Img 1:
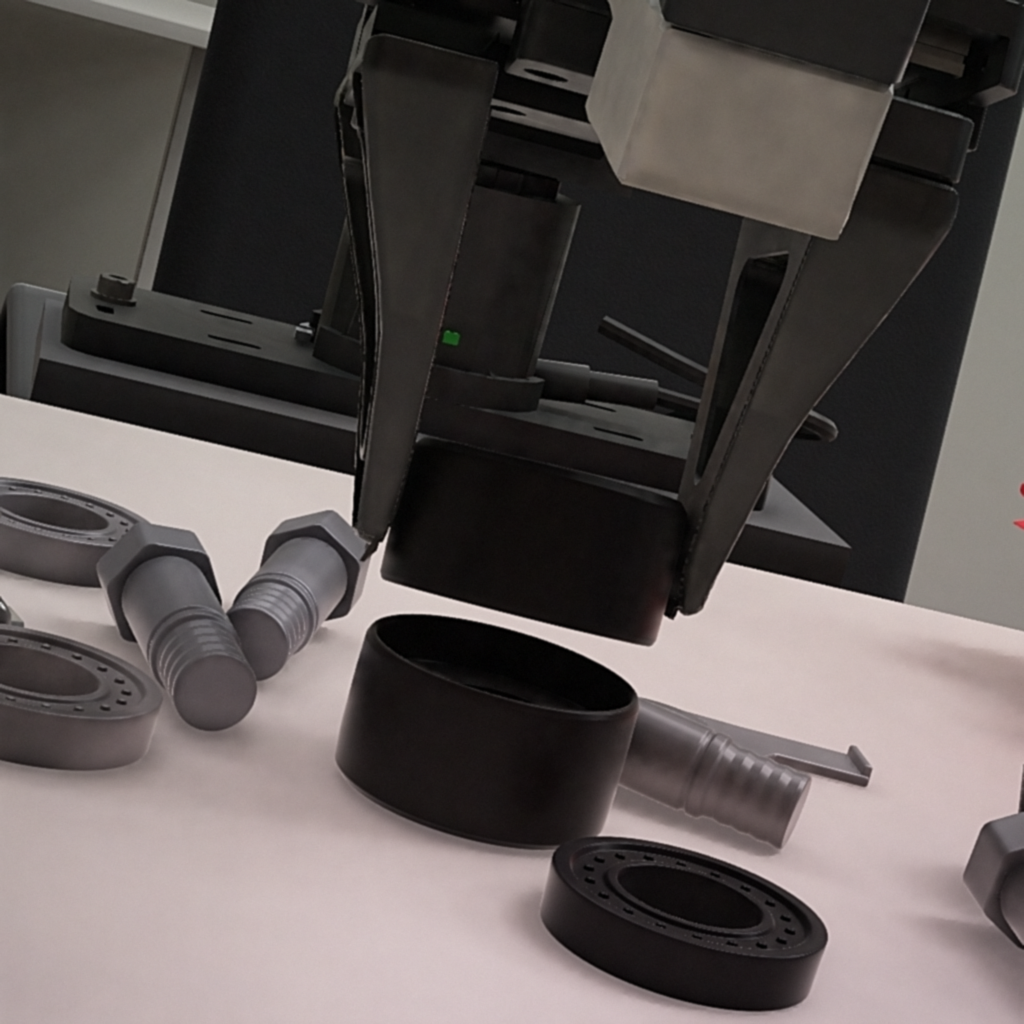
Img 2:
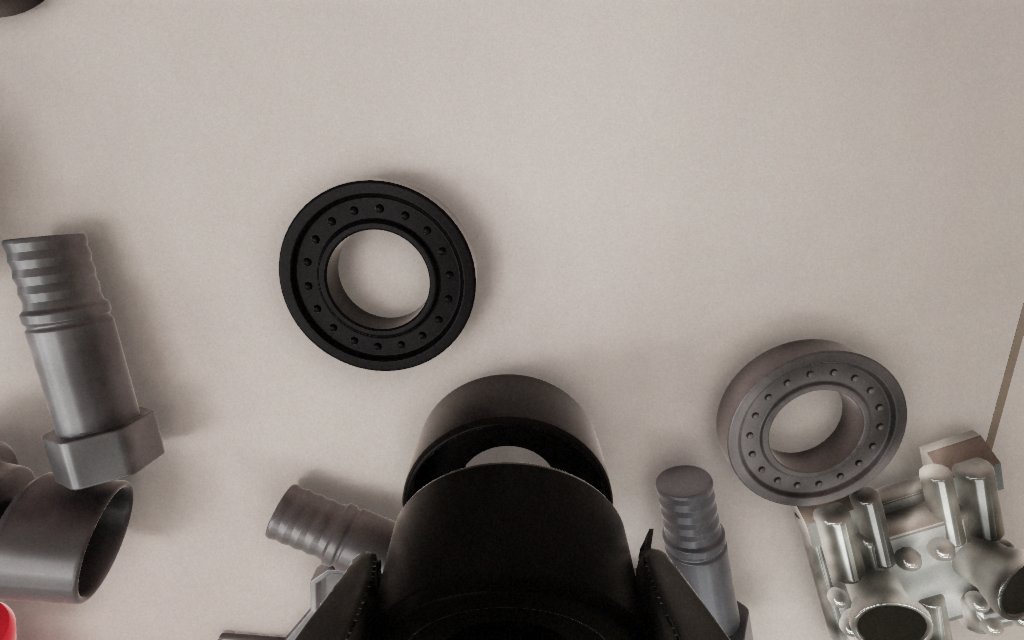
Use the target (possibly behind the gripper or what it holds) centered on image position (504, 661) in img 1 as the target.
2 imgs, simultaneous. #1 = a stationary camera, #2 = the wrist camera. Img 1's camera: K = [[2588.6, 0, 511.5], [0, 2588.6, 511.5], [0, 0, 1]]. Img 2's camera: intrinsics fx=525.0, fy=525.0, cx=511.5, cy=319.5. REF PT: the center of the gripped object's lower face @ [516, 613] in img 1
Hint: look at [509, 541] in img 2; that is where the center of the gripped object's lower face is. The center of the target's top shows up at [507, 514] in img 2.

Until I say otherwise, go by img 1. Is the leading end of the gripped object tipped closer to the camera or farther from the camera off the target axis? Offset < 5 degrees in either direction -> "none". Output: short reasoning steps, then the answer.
If it were straight, the gripped object would be seen about 77° from end-on
It's seen about 89° from end-on
Its rear end leans 89 - 77 = 12° farther from the camera, so its leading end points closer to the camera
Final answer: closer
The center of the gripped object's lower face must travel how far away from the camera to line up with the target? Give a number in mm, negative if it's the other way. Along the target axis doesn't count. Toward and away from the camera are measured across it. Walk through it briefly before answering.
Img 1: leading end at [516, 613], target at [504, 661]
Img 2: leading end at [509, 541], target at [507, 514]
Let g be the gap along the axis, d the offset away from img 1's camera, and s the offset to the right in img 1
s ≈ -0.3 mm
In img 1 it looks 7.8 mm out along the axis: 0.97 g + 0.25 d = 7.8
In img 2 it looks 5.0 mm out along the axis: 0.63 g + 0.77 d - 0.12 s = 5.0
Solving: g = 8.1 mm, d = -0.2 mm
Final answer: +0.2
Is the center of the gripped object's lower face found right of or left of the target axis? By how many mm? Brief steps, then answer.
Leading end at [516, 613], target at [504, 661]
Gap along the axis ≈ 8.0 mm
Pushed straight on, it lands at [502, 660]
Its miss has a component of 1.8 px left
Scale that way ≈ 6.32 px/mm
Offset = 1.8 / 6.32 = 0.3 mm
Final answer: 0.3 mm left
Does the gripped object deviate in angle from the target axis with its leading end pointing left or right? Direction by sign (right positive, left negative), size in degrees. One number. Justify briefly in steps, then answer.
Leading end at [516, 613]
20 mm back along its center line: [547, 490]
If it were straight, that would be at [549, 492]
The difference has a component of 3.3 px left
At about 6.37 px/mm, that's 3.3 / 6.37 = 0.5 mm
Its rear end leans asin(0.5 / 20) = 1° that way, so its leading end points right
Final answer: +1
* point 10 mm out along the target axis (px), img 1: [521, 601]
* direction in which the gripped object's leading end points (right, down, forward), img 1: [-0.24, 0.97, -0.02]
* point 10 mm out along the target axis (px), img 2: [507, 549]
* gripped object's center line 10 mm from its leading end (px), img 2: [508, 590]
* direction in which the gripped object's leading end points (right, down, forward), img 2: [0.01, -0.52, 0.86]
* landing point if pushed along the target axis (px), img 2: [509, 513]
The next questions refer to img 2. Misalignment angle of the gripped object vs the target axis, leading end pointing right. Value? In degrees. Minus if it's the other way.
+1
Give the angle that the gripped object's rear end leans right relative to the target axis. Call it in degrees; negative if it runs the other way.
-1
